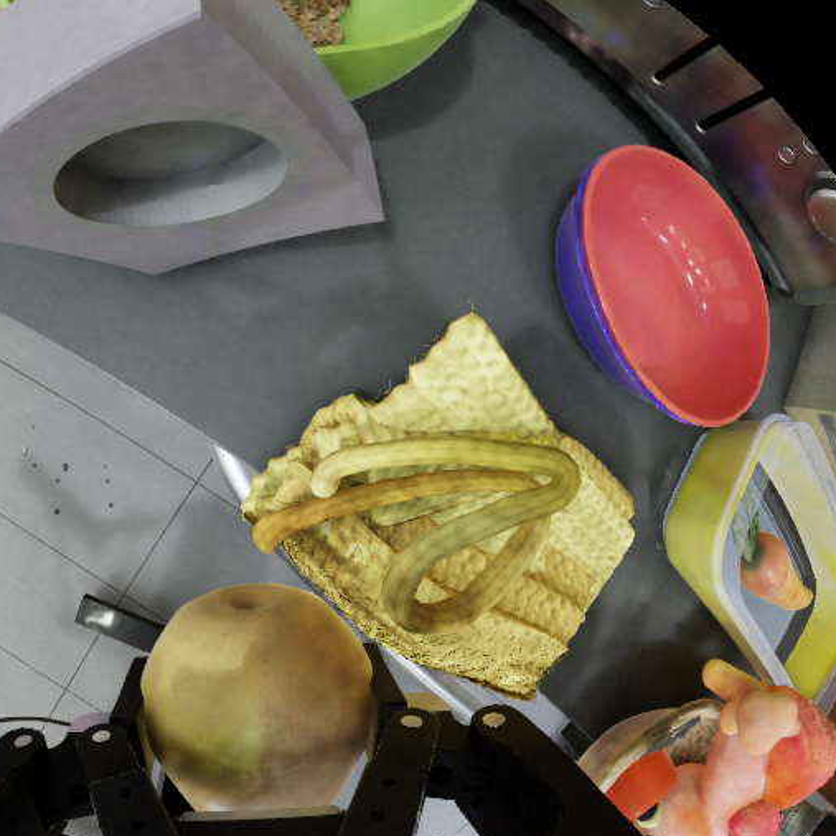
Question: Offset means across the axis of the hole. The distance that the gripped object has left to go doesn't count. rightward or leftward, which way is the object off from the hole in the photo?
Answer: rightward

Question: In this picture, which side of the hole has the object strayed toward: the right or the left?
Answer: It has strayed toward the right.

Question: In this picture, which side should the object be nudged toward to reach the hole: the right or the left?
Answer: It should be nudged toward the left.

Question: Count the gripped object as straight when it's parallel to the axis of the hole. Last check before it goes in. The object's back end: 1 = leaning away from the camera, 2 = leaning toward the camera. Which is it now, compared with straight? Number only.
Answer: 1

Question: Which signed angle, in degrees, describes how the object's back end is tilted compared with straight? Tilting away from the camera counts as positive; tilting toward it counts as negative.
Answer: +1.6°

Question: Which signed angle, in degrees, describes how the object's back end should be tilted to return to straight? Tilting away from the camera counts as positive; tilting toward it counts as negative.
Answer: -1.6°

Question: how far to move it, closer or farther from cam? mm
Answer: farther, 14 mm

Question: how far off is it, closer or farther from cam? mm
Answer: closer, 14 mm

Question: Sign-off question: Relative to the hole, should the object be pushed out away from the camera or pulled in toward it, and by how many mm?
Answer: Out away from the camera, 14 mm
